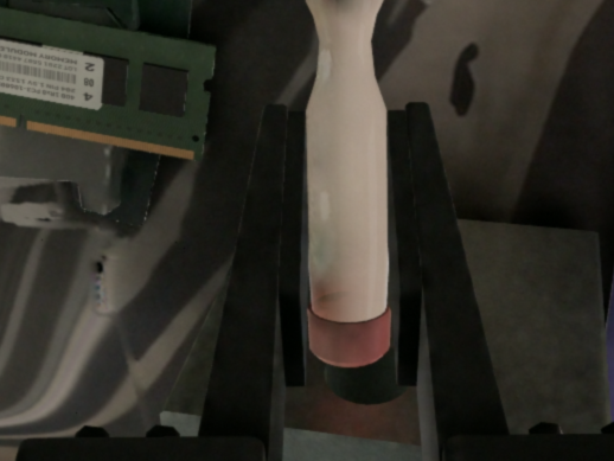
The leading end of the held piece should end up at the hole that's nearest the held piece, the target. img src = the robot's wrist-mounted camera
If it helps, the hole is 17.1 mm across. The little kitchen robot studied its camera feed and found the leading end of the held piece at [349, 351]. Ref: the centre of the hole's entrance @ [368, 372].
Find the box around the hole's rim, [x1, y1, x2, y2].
[324, 342, 412, 404]

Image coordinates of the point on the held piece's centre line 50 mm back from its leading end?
[345, 84]

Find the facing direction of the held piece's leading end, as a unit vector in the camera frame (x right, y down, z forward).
[0.02, 0.97, 0.23]

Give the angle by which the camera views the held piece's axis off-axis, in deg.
63 deg

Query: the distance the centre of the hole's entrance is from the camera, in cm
19.6 cm

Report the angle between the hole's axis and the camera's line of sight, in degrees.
48 deg

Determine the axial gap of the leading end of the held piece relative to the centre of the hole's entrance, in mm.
10.1 mm

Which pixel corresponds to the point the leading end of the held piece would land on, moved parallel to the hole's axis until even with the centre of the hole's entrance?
[350, 393]

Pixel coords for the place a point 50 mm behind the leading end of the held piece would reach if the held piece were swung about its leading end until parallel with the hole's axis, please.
[344, 110]

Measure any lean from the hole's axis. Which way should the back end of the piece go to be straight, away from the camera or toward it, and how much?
Toward the camera, 15 degrees.

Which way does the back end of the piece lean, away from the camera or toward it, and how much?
Away from the camera, 15 degrees.

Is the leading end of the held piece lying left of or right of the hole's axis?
left

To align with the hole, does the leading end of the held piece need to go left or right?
right

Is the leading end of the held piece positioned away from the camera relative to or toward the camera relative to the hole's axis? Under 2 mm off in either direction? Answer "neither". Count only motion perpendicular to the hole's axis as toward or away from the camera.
toward

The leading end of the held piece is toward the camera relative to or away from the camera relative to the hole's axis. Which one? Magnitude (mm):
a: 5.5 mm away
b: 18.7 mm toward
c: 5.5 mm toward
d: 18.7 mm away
c
